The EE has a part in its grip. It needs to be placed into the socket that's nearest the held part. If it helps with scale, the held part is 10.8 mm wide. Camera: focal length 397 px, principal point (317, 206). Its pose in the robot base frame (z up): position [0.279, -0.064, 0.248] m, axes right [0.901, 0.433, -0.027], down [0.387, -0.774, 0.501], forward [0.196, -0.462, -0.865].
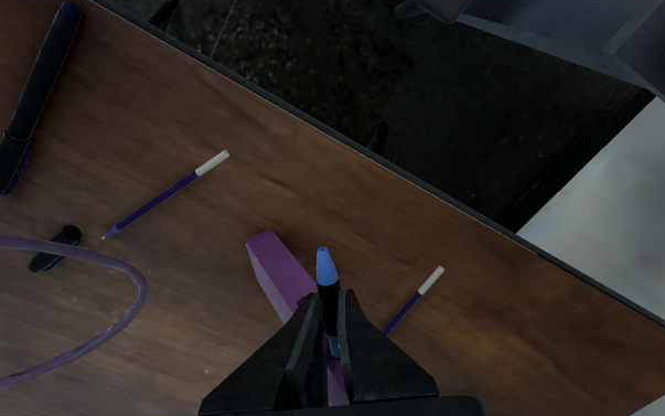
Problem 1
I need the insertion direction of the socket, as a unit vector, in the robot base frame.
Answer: [0.58, -0.81, 0.00]
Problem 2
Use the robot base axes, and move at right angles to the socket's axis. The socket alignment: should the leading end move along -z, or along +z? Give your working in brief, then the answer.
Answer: Move right ≈ 0.6 mm, along [0.80, 0.58, -0.15]
Move farther from the camera ≈ 2.6 mm, along [-0.12, -0.09, -0.99]
z: 0.6 × -0.15 + 2.6 × -0.99 = -2.7 mm
So: -z
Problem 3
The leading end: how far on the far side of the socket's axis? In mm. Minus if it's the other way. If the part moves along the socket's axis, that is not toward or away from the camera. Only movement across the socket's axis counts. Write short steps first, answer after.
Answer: Leading end at (340, 351), socket at (341, 350)
Gap along the axis ≈ 2.3 mm
Pushed straight in, it lands at (341, 355)
Its miss has a component of 4.4 px closer to the camera
Scale that way ≈ 1.72 px/mm
Offset = 4.4 / 1.72 = 2.6 mm
So: -2.6
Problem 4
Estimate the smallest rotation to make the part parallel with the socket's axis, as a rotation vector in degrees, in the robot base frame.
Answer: [8, 6, 0]
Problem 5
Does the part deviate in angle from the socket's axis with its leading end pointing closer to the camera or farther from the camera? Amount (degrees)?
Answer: 9° closer
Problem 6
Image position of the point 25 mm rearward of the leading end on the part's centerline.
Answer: (332, 306)
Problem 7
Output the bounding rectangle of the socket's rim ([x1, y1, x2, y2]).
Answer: [329, 340, 353, 360]
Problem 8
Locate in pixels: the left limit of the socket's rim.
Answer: (329, 353)
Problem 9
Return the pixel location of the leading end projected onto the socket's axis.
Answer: (340, 347)
